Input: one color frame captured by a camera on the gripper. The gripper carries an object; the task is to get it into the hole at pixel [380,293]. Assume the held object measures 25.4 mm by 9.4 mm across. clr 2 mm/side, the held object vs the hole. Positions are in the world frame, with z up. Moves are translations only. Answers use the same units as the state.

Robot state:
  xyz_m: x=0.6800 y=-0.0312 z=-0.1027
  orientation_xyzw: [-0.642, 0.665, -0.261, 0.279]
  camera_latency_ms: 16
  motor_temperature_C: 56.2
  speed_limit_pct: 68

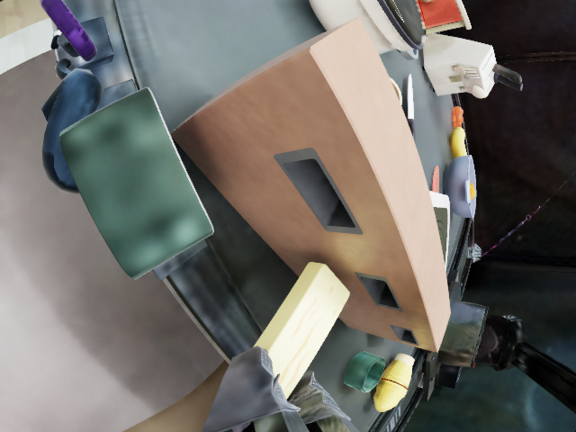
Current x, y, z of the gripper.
x=0.6800 y=-0.0312 z=-0.1027
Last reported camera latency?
16 ms
